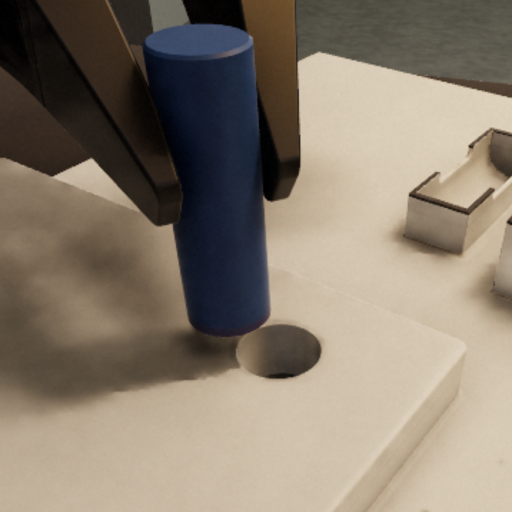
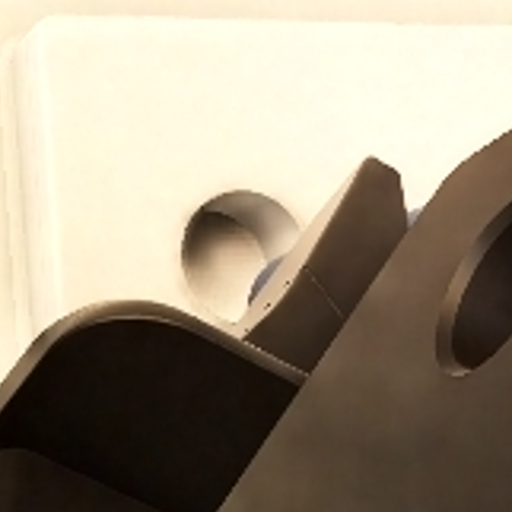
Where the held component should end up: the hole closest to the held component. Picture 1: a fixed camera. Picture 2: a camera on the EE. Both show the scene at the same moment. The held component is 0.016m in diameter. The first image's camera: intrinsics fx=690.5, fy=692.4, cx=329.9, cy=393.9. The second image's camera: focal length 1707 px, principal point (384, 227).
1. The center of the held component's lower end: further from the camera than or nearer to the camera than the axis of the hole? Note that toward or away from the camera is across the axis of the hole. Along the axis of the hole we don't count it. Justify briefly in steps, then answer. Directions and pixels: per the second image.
The second image: leading end at (306, 316), hole at (246, 256)
The first image: leading end at (229, 313), hole at (278, 350)
Let g be the gap along the axis, d the offset away from the second image's camera, and s the offset downward in the second image
s ≈ 9.3 mm
In the second image it looks 4.0 mm out along the axis: 0.4 g + 0.92 d - 0.05 s = 4.0
In the first image it looks 7.5 mm out along the axis: 0.77 g - 0.59 d + 0.25 s = 7.5
Solving: g = 7.8 mm, d = 1.4 mm
Final answer: Further
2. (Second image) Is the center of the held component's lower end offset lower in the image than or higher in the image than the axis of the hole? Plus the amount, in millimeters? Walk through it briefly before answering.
Leading end at (306, 316), hole at (246, 256)
Gap along the axis ≈ 7.8 mm
Pushed straight in, it lands at (281, 323)
Its miss has a component of 74.6 px toward the bottom of the picture
Scale that way ≈ 7.99 px/mm
Offset = 74.6 / 7.99 = 9.3 mm
Final answer: Lower, 9.3 mm
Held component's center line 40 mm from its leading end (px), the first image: (205, 102)
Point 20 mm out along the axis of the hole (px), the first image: (274, 264)
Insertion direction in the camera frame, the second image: [-0.44, 0.17, 0.88]
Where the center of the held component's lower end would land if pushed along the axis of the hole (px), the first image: (233, 344)
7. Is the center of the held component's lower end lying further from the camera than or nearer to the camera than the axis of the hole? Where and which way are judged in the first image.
Further
